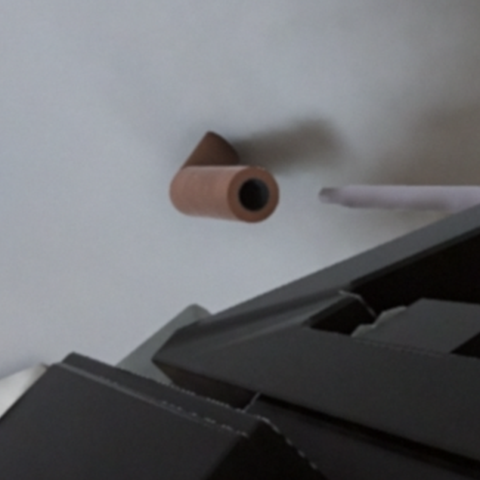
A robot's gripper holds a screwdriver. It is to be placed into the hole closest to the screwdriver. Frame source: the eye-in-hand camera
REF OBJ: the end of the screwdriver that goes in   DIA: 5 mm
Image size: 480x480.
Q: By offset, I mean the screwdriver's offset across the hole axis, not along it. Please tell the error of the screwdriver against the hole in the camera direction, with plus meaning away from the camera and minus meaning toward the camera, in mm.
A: +3.7 mm

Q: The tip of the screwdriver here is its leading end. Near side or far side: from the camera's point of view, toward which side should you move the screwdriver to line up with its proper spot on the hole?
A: Near side

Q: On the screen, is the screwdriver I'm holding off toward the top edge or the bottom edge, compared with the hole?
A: top

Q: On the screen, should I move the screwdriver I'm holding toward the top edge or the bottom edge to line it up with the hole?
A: bottom

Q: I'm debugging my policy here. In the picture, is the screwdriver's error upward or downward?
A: Upward
